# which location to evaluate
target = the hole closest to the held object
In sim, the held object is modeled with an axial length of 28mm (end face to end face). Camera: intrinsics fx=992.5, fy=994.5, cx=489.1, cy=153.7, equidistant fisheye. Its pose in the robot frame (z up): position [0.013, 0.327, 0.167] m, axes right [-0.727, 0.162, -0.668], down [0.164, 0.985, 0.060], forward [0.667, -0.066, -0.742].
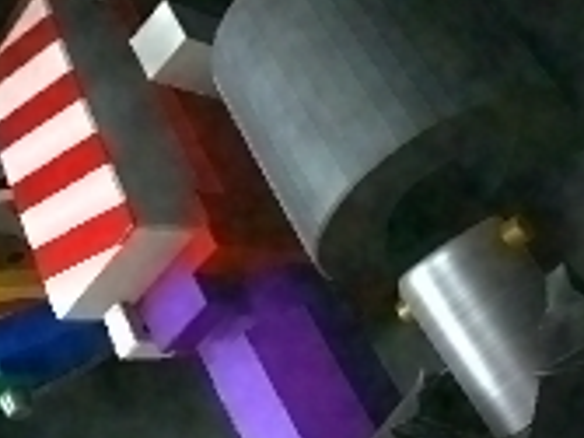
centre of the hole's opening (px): (449, 195)
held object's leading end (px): (448, 249)
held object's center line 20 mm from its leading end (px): (522, 360)
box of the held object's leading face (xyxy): [394, 213, 501, 284]
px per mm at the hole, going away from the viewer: 2.6
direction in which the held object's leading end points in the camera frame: [-0.55, -0.82, 0.16]
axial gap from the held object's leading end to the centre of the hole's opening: 8.2 mm
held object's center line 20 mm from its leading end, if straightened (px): (519, 358)
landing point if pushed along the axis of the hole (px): (421, 206)
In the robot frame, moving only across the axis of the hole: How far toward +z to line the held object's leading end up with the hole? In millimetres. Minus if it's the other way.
-4.7
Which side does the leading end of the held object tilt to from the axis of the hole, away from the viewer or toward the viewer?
toward
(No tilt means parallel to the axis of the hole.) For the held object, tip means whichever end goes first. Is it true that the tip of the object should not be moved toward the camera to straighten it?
Yes
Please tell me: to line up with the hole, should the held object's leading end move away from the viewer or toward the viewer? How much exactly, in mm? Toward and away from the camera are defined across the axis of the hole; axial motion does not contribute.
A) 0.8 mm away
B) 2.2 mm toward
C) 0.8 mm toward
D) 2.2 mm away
D
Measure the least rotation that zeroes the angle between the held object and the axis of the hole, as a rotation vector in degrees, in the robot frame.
[10, 6, 10]
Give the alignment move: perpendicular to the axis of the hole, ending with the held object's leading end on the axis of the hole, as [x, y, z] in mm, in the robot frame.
[-1.8, -1.1, -4.7]
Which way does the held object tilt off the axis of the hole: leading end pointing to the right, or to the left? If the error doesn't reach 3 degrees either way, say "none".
none
